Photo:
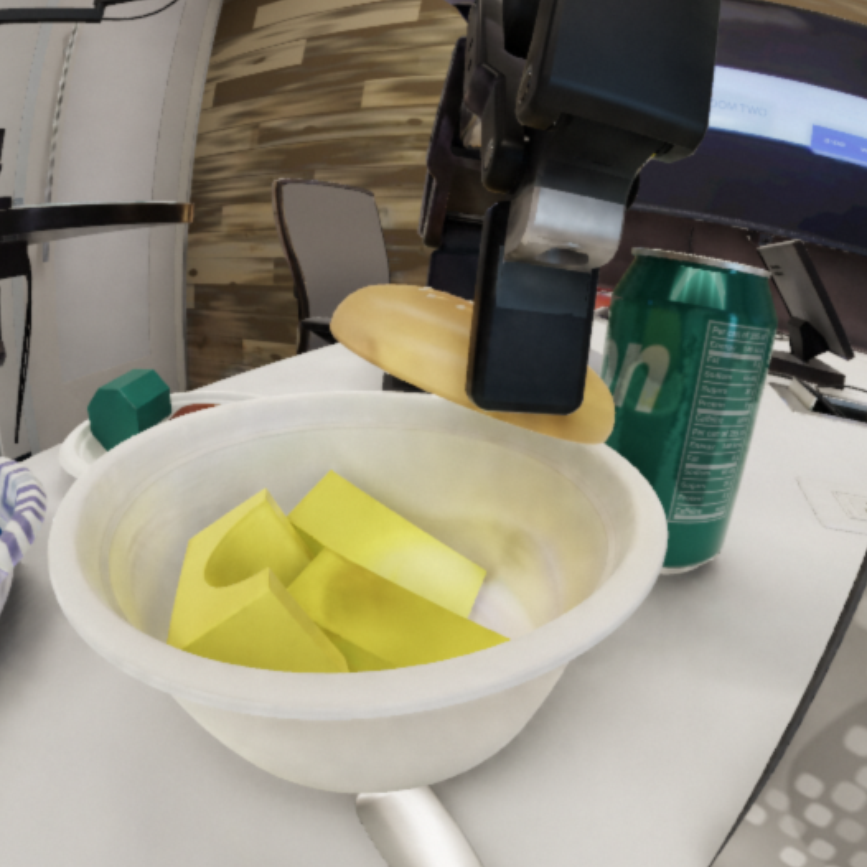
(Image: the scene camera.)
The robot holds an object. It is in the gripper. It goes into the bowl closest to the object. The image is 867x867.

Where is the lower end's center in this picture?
[468, 382]
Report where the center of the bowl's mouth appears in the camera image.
[352, 472]
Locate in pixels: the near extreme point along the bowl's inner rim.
[313, 673]
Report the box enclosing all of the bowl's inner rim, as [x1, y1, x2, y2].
[76, 396, 634, 671]
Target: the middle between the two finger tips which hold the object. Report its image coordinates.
[474, 416]
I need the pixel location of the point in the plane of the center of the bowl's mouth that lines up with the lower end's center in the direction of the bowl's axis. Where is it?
[463, 463]
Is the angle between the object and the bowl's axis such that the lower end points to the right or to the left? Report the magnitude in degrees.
Left, 19°
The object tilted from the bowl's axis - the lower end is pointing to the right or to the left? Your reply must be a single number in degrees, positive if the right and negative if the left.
-19
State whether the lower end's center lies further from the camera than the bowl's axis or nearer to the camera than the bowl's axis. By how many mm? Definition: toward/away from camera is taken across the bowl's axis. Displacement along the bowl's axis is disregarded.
Further, 7.3 mm
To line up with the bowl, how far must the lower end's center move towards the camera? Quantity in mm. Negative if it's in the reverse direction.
+7.3
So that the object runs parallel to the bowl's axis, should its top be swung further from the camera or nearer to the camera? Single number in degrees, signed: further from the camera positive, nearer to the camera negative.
-4
